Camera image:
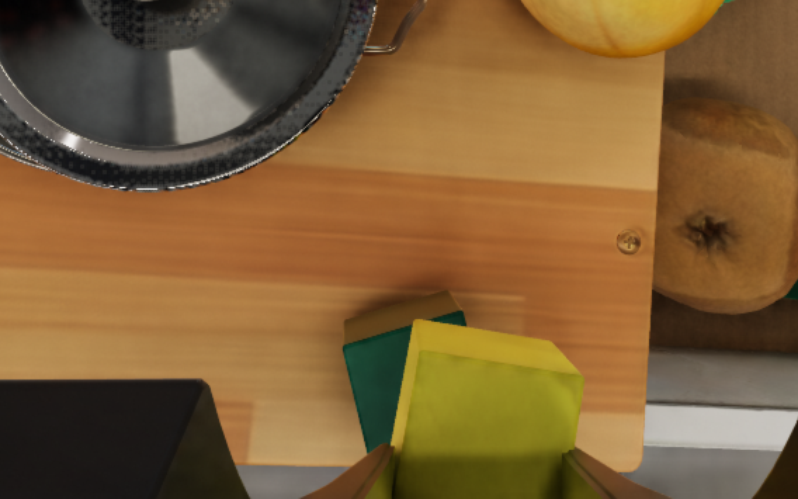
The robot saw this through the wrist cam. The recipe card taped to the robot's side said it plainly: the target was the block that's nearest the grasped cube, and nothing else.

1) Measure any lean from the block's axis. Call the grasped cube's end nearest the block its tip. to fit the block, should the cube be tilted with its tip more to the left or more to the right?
left
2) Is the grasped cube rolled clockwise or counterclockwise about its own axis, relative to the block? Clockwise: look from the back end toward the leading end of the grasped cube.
Clockwise
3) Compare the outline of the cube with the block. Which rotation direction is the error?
Clockwise
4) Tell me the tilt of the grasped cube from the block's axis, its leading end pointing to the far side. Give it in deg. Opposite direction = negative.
1.6
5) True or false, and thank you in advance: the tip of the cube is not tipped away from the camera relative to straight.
False
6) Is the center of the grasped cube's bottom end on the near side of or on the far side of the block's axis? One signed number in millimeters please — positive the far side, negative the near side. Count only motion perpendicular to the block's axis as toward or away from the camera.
0
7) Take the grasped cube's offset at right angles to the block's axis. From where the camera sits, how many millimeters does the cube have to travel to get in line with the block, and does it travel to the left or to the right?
10 mm, to the left
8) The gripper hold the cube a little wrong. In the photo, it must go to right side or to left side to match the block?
Left side
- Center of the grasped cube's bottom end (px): (471, 402)
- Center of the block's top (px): (418, 390)
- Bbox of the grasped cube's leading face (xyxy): [386, 317, 552, 489]
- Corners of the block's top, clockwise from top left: (341, 345), (464, 309), (494, 435), (370, 474)
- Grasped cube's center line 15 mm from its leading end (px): (479, 426)
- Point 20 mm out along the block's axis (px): (425, 419)
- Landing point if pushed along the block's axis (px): (457, 371)
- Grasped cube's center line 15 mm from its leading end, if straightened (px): (482, 428)
